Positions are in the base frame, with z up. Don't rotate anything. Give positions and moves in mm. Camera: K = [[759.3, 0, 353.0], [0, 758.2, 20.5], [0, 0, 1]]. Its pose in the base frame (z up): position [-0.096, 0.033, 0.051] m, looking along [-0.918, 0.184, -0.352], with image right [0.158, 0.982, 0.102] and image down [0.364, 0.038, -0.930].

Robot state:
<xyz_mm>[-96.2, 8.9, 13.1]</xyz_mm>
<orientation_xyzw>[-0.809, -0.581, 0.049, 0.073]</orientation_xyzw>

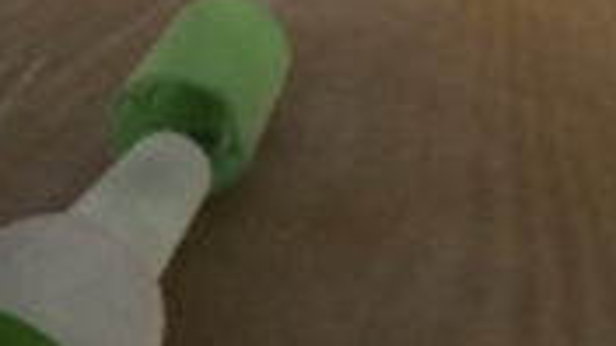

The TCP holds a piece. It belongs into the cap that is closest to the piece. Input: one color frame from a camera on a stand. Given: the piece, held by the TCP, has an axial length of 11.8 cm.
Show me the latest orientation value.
[-0.809, -0.581, 0.049, 0.073]
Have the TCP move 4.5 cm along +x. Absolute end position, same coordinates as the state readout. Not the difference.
[-51.2, 8.9, 13.1]
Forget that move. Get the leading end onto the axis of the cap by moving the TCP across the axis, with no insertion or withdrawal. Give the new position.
[-97.0, 5.6, 11.3]
